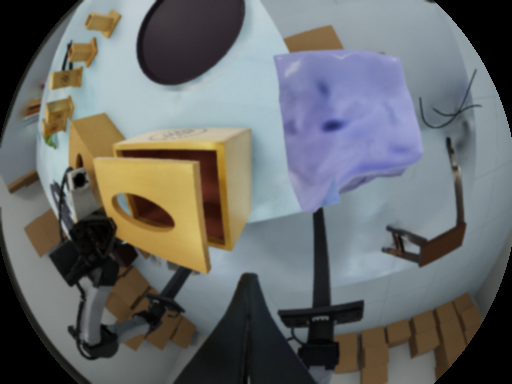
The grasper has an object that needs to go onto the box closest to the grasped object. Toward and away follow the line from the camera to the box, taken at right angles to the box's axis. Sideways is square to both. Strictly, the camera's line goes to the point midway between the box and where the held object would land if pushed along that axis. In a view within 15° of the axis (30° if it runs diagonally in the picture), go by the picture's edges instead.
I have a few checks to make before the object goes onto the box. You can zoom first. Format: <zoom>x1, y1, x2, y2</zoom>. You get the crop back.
<zoom>20, 30, 270, 280</zoom>
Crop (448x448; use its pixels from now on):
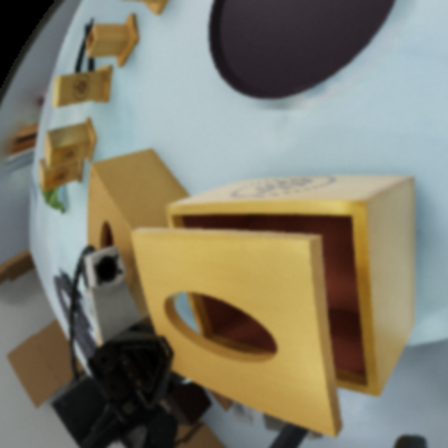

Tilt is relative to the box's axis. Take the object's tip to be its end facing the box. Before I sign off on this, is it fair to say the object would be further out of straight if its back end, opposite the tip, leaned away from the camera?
No

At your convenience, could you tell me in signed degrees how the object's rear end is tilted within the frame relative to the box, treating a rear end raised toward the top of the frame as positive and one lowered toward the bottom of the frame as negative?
+3°

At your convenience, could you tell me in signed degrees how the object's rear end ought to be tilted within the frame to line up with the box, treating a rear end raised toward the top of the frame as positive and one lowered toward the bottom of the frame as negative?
-3°

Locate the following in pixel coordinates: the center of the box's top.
(254, 296)

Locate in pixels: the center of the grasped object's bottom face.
(221, 320)

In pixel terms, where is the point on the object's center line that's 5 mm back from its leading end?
(215, 324)

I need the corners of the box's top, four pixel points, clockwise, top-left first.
(164, 205), (366, 200), (379, 398), (203, 345)

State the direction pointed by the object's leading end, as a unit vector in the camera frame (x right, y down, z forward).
[0.24, -0.38, 0.90]

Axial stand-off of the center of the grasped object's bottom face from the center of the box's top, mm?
30 mm

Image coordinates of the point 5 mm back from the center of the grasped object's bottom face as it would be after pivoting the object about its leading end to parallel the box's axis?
(215, 325)

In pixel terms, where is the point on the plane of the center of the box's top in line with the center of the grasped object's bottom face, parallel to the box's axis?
(254, 295)
